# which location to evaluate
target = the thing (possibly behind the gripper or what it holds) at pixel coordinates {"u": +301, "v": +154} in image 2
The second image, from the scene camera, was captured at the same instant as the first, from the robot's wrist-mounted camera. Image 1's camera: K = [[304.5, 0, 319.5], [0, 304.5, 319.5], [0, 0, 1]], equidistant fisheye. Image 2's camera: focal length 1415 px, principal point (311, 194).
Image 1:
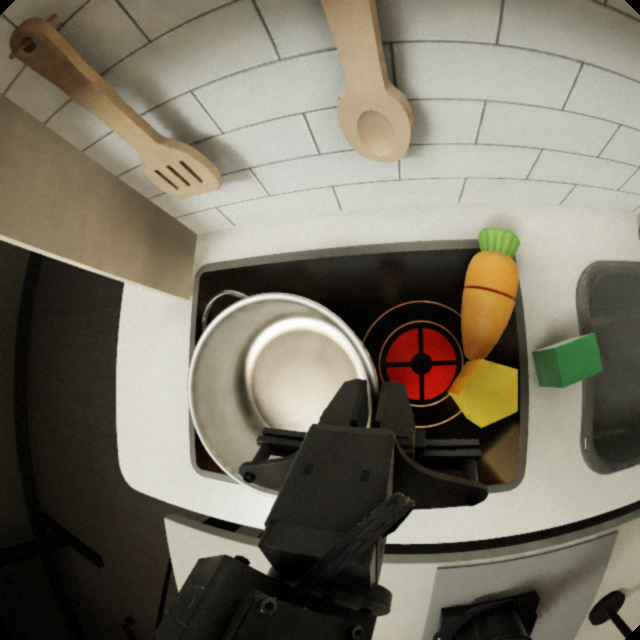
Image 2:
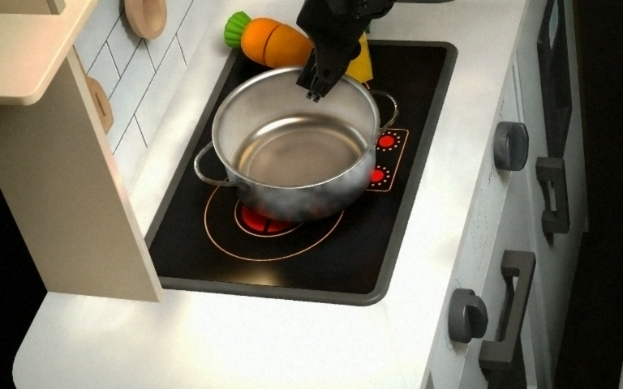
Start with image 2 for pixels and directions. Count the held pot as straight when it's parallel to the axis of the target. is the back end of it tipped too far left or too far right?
right
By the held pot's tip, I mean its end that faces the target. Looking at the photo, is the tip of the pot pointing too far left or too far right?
It's pointing too far left.
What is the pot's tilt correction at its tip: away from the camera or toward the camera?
The tip needs 6° toward the camera.
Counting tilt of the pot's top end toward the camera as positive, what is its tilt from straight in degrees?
6°
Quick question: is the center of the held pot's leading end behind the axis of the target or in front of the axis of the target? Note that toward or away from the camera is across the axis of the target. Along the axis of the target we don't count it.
in front
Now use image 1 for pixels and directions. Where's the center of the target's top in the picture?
(342, 372)
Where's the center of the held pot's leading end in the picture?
(302, 388)
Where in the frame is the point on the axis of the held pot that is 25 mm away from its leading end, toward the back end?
(288, 394)
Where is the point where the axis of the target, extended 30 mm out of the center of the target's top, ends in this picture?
(334, 372)
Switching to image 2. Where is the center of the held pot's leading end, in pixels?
(302, 171)
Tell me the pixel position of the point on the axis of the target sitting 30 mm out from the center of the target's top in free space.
(293, 126)
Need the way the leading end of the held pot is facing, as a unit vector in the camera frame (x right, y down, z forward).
[0.10, 0.64, 0.76]
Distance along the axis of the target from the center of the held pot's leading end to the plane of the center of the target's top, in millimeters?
10.3 mm
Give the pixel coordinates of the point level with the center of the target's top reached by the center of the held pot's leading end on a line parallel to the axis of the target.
(305, 181)
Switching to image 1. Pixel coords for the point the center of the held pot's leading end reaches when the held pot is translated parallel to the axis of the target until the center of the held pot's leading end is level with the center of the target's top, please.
(306, 387)
